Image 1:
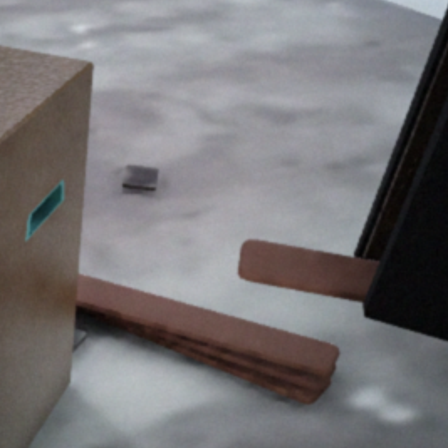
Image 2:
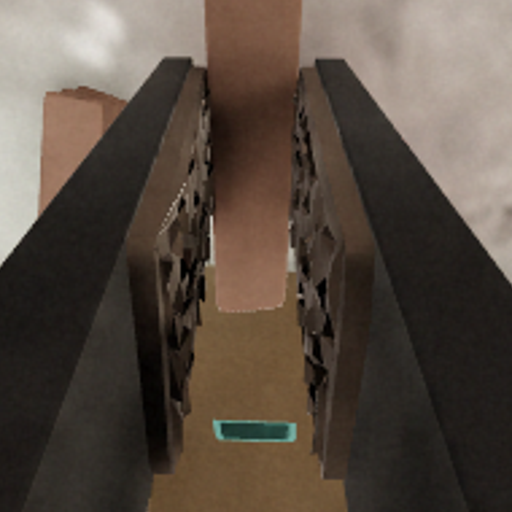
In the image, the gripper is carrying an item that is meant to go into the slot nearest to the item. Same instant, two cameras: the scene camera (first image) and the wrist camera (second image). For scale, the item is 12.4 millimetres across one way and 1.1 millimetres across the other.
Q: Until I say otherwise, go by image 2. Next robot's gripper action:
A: Tilt the item's back end 9° right, pivoting on its leading end. Twist it 4° clockwise, as seen from its back end. Move the item 0.007 m right and 0.002 m to the near side. Then slide it straight in.
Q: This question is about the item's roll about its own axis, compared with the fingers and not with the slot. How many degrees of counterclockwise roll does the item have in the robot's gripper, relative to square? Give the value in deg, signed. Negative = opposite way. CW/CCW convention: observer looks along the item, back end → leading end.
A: 9
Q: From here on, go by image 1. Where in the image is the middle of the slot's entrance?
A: x=46, y=208
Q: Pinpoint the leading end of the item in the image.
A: x=239, y=256
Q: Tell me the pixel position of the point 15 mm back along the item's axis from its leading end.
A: x=331, y=273
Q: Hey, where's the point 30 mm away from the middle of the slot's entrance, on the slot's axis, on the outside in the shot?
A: x=225, y=246
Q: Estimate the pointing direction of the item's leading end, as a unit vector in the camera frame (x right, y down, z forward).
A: [-0.98, -0.19, 0.08]
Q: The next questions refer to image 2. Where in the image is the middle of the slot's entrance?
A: x=255, y=431
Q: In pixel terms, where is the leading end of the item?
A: x=251, y=310
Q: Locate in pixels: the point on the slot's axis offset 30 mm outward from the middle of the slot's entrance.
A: x=283, y=337
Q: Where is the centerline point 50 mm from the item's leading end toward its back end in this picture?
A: x=254, y=34
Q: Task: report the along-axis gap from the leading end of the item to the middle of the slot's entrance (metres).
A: 0.032 m
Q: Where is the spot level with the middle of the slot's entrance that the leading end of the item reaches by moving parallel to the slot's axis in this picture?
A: x=227, y=411
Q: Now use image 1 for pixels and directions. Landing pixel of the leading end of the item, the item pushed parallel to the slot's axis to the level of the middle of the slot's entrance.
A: x=57, y=217
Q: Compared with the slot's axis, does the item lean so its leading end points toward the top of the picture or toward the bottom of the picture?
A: Down
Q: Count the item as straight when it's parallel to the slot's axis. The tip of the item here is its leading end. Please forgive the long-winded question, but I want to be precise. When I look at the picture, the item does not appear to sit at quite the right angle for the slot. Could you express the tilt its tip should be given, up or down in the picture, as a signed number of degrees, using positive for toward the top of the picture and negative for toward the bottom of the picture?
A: +2°
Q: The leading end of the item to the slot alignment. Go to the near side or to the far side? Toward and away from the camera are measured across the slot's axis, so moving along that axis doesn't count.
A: Near side
